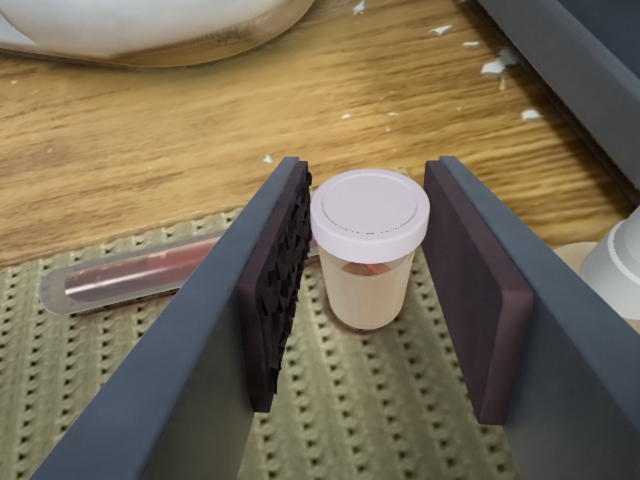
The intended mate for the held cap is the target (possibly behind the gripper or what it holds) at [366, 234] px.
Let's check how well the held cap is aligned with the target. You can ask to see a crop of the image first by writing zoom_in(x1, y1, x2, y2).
zoom_in(230, 100, 440, 310)
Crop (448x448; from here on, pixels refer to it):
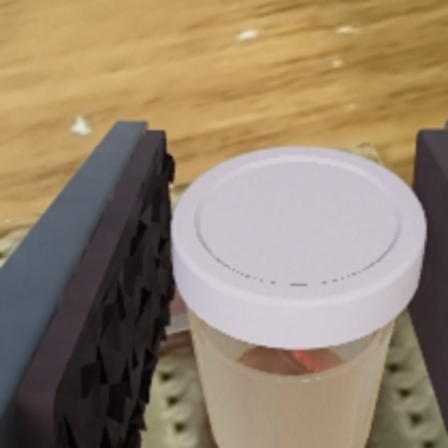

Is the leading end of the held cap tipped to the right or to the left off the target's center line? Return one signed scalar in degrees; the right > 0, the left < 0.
-0.1

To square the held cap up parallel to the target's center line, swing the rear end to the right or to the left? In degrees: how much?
left, 0.1°

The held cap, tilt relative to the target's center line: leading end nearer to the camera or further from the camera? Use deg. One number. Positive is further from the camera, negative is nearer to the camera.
-14.0

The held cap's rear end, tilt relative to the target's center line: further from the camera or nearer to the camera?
further

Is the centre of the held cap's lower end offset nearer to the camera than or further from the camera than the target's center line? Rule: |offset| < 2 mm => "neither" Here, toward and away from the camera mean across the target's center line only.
neither

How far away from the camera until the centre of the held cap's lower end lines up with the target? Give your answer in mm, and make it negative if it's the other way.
0
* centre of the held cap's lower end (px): x=295, y=261
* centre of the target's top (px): x=291, y=287
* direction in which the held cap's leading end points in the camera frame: [0.06, 0.72, 0.69]
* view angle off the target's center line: 32.8°
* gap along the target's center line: 4 mm
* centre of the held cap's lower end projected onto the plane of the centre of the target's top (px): x=294, y=286
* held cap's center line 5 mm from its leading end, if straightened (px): x=296, y=230
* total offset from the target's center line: 0 mm
